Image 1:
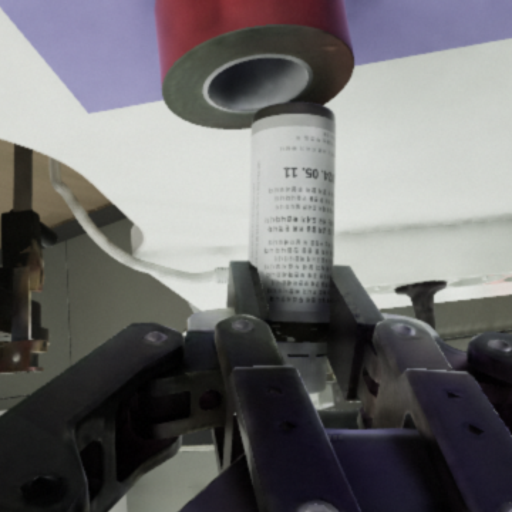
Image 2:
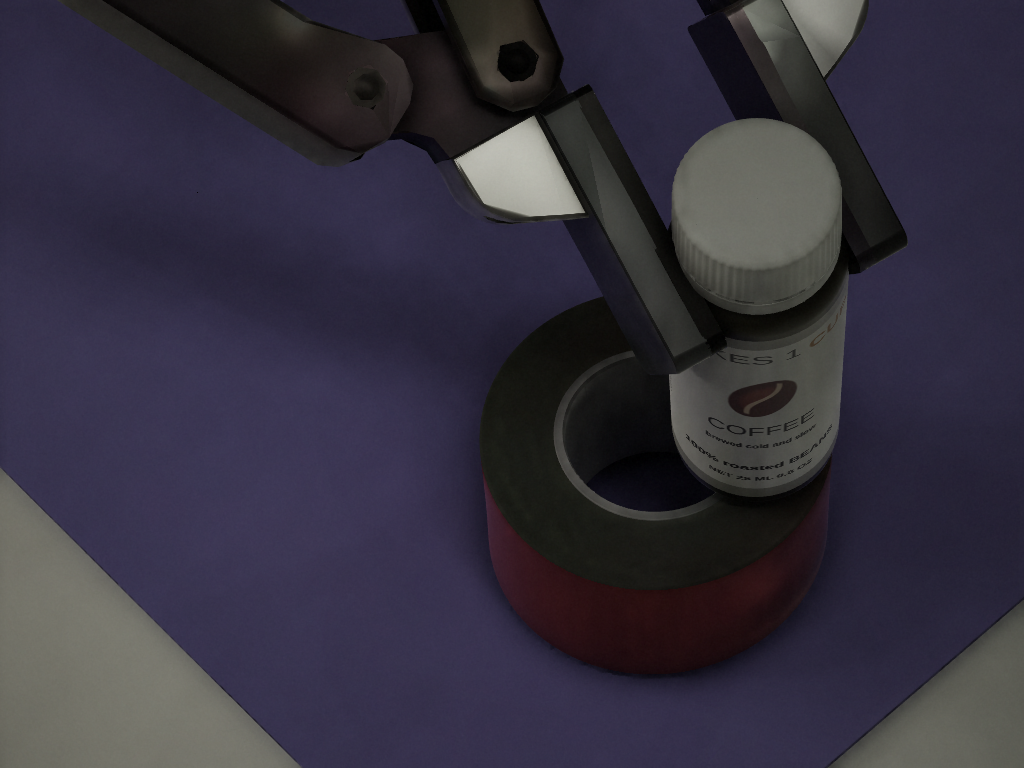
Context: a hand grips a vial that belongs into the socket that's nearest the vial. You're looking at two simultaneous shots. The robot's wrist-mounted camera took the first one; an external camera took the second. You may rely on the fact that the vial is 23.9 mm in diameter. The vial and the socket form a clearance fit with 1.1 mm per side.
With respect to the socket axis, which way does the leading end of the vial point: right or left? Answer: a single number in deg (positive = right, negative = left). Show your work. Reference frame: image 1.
Leading end at (293, 114)
50 mm back along its center line: (289, 289)
If it were straight, that would be at (315, 285)
The difference has a component of 26.1 px left
At about 3.68 px/mm, that's 26.1 / 3.68 = 7.1 mm
Its tail end leans asin(7.1 / 50) = 8° that way, so its leading end points right
Answer: 8
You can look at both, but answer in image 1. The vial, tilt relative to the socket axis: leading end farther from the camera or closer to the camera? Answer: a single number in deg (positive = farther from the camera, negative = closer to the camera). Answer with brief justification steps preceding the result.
If it were straight, the vial would be seen about 64° from end-on
It's seen about 71° from end-on
Its tail end leans 71 - 64 = 7° farther from the camera, so its leading end points closer to the camera
Answer: -7
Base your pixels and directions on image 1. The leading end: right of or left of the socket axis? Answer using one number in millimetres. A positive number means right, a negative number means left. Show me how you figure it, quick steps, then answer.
Leading end at (293, 114), socket at (257, 86)
Gap along the axis ≈ 4.2 mm
Pushed straight in, it lands at (291, 100)
Its miss has a component of 32.1 px right
Scale that way ≈ 3.64 px/mm
Offset = 32.1 / 3.64 = 8.8 mm
Answer: 8.8
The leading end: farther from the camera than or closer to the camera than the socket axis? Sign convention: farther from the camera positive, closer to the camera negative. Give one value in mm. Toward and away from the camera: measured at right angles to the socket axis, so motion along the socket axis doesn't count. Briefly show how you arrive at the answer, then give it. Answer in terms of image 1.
Image 1: leading end at (293, 114), socket at (257, 86)
Image 2: leading end at (755, 428), socket at (656, 431)
Let g be the gap along the axis, d the offset away from image 1's camera, and s the offset to the right in image 1
s ≈ 8.8 mm
In image 1 it looks 9.1 mm out along the axis: 0.87 g + 0.49 d - 0.01 s = 9.1
In image 2 it looks 0.2 mm out along the axis: 0.55 g - 0.62 d + 0.56 s = 0.2
Solving: g = 4.2 mm, d = 11.3 mm
Answer: 11.3
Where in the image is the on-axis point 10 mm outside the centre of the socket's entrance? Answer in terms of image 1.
(261, 120)
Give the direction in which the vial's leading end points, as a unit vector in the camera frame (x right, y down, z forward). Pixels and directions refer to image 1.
[0.03, -1.00, 0.04]
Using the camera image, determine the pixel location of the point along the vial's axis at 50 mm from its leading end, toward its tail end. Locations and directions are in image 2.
(755, 285)
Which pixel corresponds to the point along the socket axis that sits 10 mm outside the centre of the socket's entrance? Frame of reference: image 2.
(655, 393)
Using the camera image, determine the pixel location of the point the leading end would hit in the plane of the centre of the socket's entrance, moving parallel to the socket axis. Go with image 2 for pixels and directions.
(754, 444)
